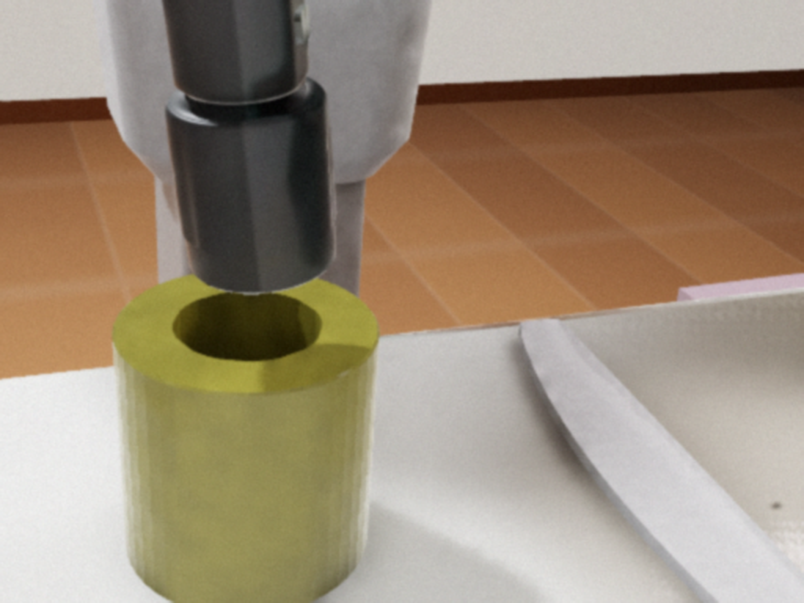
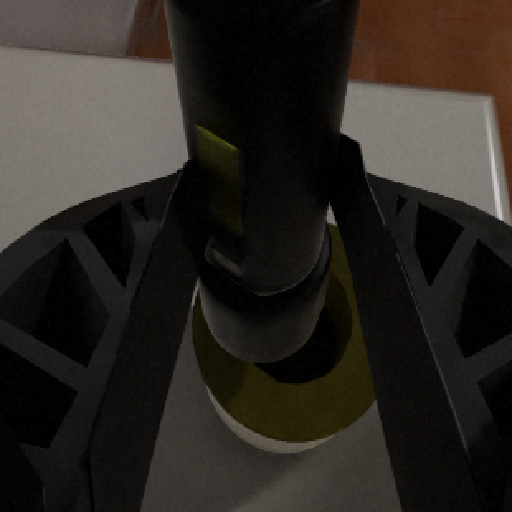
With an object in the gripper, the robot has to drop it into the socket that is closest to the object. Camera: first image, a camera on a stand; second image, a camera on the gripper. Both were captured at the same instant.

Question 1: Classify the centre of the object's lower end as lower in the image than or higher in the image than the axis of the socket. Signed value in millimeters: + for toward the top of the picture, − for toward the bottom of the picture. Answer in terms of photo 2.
-0.1
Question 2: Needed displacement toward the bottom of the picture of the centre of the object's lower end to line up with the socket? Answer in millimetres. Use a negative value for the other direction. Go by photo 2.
-0.1
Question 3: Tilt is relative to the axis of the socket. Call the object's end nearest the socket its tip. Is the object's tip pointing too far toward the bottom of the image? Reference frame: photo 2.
Yes
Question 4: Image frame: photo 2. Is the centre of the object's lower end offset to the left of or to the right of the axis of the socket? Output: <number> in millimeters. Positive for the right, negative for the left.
-9.8
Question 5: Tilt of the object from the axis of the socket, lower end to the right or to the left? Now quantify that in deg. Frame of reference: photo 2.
Right, 1 degree
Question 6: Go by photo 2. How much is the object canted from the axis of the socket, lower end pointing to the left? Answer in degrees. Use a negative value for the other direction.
-1
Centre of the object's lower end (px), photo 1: x=263, y=258
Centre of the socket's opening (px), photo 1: x=248, y=324
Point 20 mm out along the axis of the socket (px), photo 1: x=248, y=242
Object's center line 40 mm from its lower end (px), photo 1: x=243, y=72
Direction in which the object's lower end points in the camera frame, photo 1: [0.03, 0.86, 0.51]
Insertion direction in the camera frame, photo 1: [-0.07, 0.89, 0.45]
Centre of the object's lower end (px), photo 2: x=262, y=299
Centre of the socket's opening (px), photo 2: x=295, y=316
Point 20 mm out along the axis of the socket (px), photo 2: x=299, y=299
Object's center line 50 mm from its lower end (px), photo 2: x=262, y=209
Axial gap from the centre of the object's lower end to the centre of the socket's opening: 20.5 mm
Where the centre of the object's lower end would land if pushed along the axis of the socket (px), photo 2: x=261, y=316
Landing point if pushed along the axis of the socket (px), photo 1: x=262, y=344
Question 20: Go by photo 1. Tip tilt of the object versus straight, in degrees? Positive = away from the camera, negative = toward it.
+3°
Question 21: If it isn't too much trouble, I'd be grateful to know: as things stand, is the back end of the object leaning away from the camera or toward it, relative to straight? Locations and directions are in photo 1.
Toward
